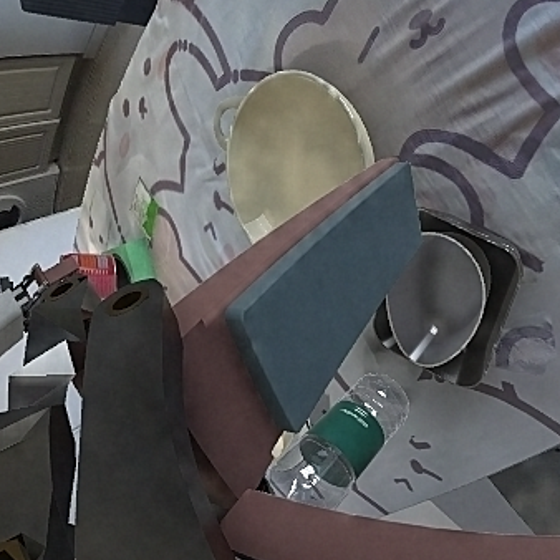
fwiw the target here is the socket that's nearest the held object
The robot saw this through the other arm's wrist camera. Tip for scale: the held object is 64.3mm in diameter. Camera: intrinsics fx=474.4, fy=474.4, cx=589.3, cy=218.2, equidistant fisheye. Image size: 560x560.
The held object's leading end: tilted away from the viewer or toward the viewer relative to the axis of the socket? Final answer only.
Toward
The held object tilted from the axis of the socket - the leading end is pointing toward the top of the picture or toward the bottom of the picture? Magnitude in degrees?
Down, 19°
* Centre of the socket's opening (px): (121, 279)
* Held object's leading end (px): (112, 276)
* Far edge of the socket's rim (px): (114, 282)
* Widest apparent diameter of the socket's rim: 45 px
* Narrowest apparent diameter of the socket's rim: 15 px
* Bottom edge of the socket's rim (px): (128, 300)
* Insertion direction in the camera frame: [0.14, -0.23, 0.96]
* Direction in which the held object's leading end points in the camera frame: [0.34, 0.06, 0.94]
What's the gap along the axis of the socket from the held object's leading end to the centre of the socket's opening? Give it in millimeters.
Can't tell exactly from this far: about 0 to 76 mm. A closer look would help.
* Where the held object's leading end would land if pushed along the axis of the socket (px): (118, 274)
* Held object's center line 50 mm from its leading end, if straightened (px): (86, 287)
